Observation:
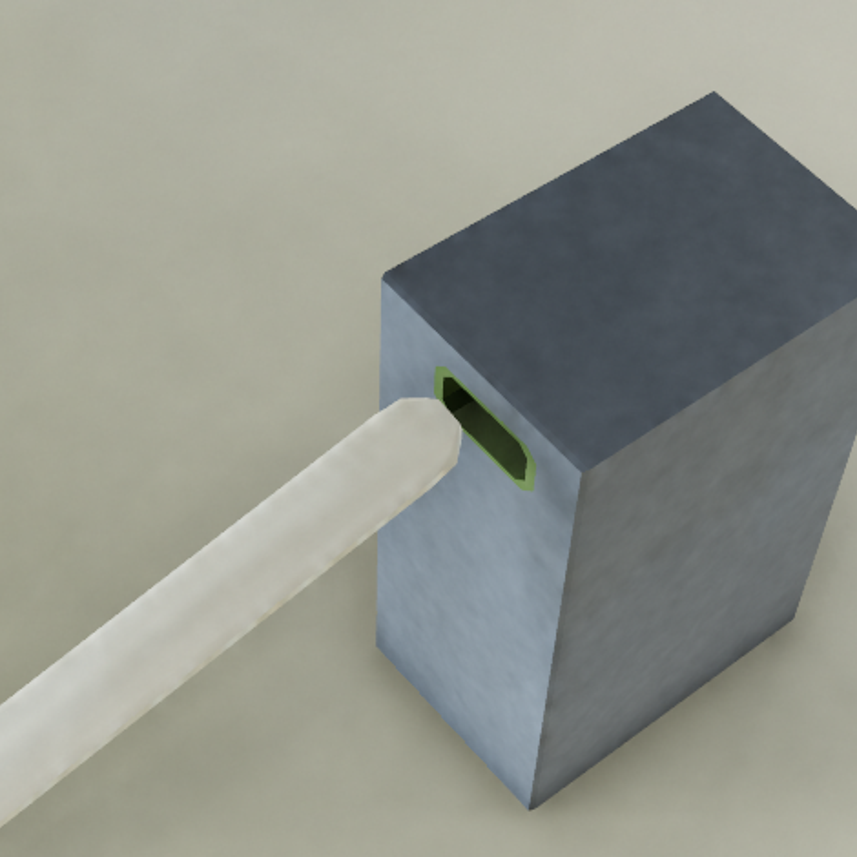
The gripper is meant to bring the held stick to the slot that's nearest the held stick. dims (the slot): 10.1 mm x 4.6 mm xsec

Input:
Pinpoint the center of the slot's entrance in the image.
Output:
[483, 428]
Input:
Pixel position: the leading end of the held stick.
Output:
[449, 414]
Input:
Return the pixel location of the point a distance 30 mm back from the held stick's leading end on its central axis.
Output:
[123, 669]
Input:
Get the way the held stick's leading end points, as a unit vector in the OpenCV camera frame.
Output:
[0.76, -0.62, 0.16]
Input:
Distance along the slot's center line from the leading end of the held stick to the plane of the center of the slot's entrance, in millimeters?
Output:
4 mm
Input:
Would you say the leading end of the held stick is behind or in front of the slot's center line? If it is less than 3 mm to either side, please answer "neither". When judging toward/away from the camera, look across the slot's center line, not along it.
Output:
In front
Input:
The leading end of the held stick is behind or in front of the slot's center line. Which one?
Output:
In front
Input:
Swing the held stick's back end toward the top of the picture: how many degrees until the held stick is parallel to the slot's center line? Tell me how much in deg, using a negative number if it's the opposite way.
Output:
7
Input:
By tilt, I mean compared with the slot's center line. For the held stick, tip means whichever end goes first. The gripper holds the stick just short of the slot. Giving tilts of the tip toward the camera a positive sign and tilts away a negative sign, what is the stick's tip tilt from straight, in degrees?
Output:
+16°
